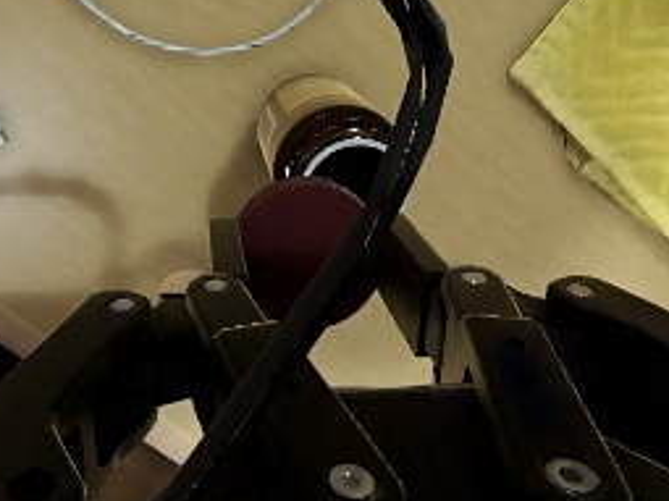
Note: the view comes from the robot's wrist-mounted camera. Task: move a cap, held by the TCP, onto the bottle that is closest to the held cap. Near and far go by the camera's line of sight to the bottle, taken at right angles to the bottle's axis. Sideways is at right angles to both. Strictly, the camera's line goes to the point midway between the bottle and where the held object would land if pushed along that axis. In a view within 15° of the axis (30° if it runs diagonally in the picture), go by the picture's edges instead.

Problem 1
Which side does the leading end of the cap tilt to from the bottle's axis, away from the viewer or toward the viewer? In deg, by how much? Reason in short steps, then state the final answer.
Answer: If it were straight, the cap would be seen about 28° from end-on
It's seen about 22° from end-on
Its tail end leans 28 - 22 = 6° toward the viewer, so its leading end points away from the viewer
So: away, 6°

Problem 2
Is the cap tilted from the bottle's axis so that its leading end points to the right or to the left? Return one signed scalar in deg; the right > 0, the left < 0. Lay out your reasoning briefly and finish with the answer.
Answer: Leading end at x=302, y=247
10 mm back along its center line: x=309, y=260
If it were straight, that would be at x=308, y=264
The difference has a component of 2.6 px to the right
At about 3.79 px/mm, that's 2.6 / 3.79 = 0.7 mm
Its tail end leans asin(0.7 / 10) = 4° that way, so its leading end points to the left
So: -4

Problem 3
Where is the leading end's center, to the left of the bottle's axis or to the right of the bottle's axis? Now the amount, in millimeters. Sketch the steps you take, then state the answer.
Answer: Leading end at x=302, y=247, bottle at x=355, y=193
Gap along the axis ≈ 24.9 mm
Pushed straight on, it lands at x=290, y=213
Its miss has a component of 67.2 px to the left
Scale that way ≈ 3.19 px/mm
Offset = 67.2 / 3.19 = 21.1 mm
So: left, 21.1 mm

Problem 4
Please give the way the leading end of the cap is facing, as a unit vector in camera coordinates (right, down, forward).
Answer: [-0.03, -0.21, 0.98]

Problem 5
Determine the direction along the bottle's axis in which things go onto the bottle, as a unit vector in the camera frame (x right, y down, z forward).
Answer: [-0.02, -0.33, 0.95]
